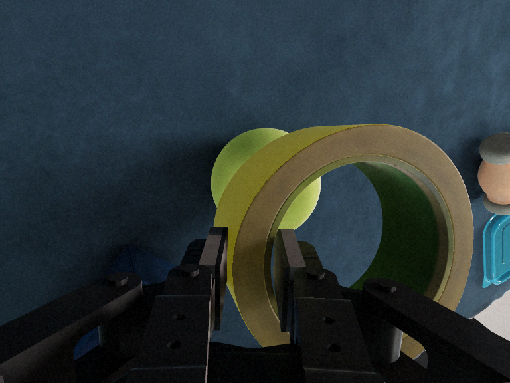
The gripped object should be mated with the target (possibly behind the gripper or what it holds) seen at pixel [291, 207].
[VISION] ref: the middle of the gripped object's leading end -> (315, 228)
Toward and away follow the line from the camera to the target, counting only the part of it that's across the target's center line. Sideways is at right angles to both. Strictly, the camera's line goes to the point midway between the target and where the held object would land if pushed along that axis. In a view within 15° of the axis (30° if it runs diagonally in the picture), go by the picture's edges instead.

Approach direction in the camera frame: [-0.40, -0.43, 0.81]
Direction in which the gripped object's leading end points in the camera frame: [-0.24, -0.14, 0.96]
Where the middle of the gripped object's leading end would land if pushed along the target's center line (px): (298, 212)
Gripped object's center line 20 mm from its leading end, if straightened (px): (338, 250)
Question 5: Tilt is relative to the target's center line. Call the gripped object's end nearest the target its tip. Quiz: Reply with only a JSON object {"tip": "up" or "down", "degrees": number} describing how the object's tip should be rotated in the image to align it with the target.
{"tip": "up", "degrees": 6}
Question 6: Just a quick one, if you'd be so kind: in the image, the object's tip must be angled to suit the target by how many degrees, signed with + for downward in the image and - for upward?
-6°
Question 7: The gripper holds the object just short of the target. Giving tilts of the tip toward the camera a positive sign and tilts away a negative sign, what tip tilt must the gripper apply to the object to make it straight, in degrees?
+20°
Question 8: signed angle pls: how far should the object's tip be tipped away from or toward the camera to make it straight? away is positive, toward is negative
-20°
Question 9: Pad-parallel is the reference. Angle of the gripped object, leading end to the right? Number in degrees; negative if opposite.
-13
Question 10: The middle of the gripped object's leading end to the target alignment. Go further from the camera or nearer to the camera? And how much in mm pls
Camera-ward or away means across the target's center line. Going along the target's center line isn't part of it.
6.1 mm nearer
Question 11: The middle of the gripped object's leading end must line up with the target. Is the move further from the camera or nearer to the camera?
Nearer
